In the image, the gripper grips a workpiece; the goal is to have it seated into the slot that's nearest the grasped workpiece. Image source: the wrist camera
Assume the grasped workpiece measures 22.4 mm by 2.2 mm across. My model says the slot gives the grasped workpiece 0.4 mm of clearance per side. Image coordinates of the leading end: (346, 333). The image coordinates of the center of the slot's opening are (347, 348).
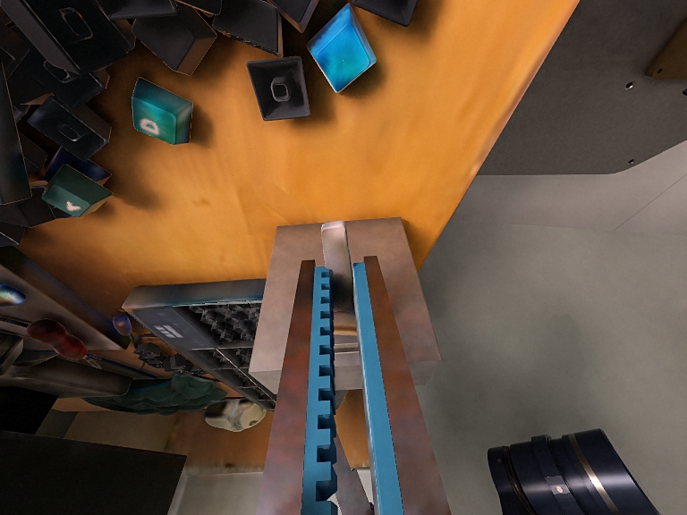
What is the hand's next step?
Turn the workpiece 5.9° anticlockwise, as seen from its tail end. Shift the workpiece 5.3 mm toward the viewer. Then guide it straight in.

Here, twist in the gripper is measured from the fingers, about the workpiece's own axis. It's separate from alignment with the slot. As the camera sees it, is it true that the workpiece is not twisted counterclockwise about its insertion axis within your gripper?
Yes

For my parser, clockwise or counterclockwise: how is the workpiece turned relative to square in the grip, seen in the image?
clockwise

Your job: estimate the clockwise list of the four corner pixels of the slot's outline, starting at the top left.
(318, 346), (376, 342), (377, 350), (318, 354)

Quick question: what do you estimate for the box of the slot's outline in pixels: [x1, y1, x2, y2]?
[318, 342, 377, 354]

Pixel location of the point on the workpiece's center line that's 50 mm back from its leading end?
(339, 252)

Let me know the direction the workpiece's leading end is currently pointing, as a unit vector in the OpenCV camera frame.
[0.05, 0.63, 0.77]

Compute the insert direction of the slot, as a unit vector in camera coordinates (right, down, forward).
[0.06, 0.64, 0.76]

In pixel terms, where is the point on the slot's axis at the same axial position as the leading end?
(347, 346)

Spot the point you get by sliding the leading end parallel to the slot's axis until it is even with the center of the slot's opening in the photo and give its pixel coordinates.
(347, 335)

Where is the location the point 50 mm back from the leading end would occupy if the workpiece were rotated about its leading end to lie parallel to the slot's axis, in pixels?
(336, 250)

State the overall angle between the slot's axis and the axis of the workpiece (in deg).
1.2°
